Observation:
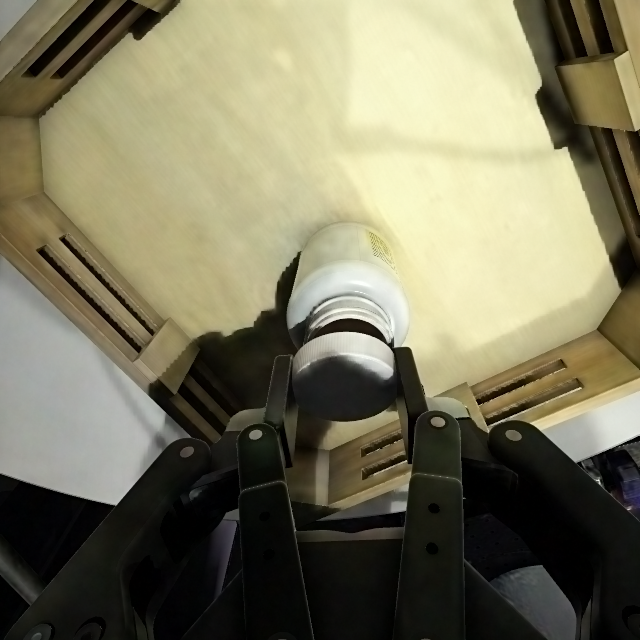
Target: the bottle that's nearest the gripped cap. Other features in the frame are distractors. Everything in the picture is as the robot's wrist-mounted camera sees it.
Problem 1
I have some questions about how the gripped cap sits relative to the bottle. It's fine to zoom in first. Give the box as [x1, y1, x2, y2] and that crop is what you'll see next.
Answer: [260, 260, 440, 440]
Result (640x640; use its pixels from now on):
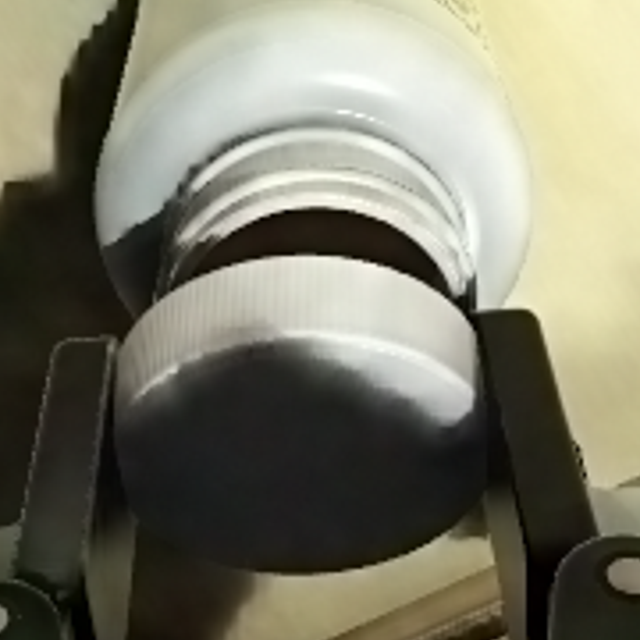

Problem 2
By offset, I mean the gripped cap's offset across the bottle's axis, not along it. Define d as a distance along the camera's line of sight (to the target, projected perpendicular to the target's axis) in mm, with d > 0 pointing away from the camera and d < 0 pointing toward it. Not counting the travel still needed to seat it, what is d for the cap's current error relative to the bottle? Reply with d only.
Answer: 2

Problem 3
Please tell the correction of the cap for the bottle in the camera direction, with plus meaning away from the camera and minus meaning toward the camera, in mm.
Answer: -2 mm

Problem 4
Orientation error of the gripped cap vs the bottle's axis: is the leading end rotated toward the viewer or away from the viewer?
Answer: toward

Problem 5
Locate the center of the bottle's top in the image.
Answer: [316, 331]

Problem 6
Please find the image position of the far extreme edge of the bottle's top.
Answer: [318, 456]

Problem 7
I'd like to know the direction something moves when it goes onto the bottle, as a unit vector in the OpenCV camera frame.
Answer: [0.04, -0.47, 0.88]

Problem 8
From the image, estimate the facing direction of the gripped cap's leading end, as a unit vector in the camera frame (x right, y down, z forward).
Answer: [0.00, -0.68, 0.73]

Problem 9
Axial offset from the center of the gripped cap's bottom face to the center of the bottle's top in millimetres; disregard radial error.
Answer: 8 mm

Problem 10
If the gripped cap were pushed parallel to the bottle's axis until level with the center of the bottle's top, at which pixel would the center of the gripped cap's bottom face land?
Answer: [298, 345]

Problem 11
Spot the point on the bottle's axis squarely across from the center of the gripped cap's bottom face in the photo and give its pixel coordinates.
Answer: [317, 371]

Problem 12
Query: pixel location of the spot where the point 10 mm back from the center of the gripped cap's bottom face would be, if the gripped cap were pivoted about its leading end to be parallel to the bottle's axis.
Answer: [299, 442]
